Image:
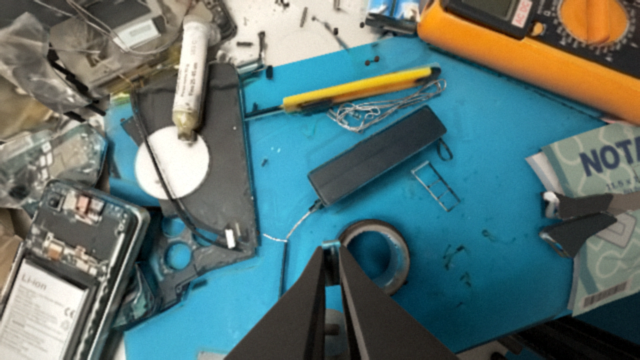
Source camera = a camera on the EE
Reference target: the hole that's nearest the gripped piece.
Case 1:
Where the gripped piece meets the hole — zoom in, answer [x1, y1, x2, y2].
[250, 210, 400, 360]
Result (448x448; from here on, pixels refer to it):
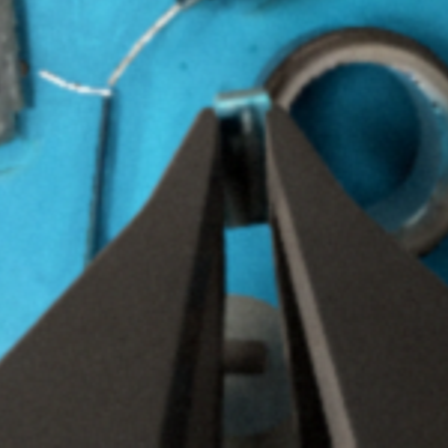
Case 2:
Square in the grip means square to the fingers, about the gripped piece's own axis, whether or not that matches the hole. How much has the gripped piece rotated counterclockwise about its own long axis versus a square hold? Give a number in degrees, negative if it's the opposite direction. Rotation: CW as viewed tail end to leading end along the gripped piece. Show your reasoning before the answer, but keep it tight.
Across its leading end, its midline runs from (223,223) to (272,215)
Square in the fingers, that would run from (222,220) to (273,218)
So it's rolled about 7° counterclockwise
Answer: 7
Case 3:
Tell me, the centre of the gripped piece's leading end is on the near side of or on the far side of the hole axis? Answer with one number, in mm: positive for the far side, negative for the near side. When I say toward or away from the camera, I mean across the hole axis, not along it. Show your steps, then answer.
Leading end at (248,219), hole at (232,356)
Gap along the axis ≈ 13.3 mm
Pushed straight in, it lands at (246,280)
Its miss has a component of 76.7 px to the far side
Scale that way ≈ 4.81 px/mm
Offset = 76.7 / 4.81 = 15.9 mm
Answer: 15.9
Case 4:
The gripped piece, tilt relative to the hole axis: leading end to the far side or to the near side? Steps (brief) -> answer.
If it were straight, the gripped piece would be seen about 51° from end-on
It's seen about 39° from end-on
Its tail end leans 51 - 39 = 12° to the near side, so its leading end points to the far side
Answer: far side
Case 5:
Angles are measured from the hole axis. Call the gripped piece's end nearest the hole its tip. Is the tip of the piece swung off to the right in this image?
Yes.
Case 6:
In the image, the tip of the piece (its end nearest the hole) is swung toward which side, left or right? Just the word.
right
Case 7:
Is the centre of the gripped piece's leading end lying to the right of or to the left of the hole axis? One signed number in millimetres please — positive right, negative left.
2.2
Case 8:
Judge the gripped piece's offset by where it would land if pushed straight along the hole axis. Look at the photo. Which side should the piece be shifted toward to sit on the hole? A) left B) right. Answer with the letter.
A
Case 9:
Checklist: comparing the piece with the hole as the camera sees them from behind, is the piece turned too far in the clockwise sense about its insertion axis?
No
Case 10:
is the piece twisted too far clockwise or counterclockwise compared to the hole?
counterclockwise
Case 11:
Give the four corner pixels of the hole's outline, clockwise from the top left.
(199,340), (265,340), (268,374), (198,373)
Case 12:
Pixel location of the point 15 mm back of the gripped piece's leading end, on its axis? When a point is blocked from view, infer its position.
(244,158)
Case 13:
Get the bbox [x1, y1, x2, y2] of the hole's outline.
[198, 340, 268, 374]
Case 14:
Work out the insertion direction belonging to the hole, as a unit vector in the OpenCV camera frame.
[0.00, 0.97, 0.22]
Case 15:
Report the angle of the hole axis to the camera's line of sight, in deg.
42°
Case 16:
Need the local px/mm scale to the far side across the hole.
5.5
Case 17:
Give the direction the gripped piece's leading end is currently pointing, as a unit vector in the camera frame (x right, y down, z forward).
[0.06, 0.91, 0.41]
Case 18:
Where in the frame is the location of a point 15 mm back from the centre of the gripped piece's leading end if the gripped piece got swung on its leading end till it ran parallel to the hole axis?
(249,147)
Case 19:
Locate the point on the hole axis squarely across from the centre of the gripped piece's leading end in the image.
(233,288)
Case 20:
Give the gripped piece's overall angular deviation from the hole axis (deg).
12°
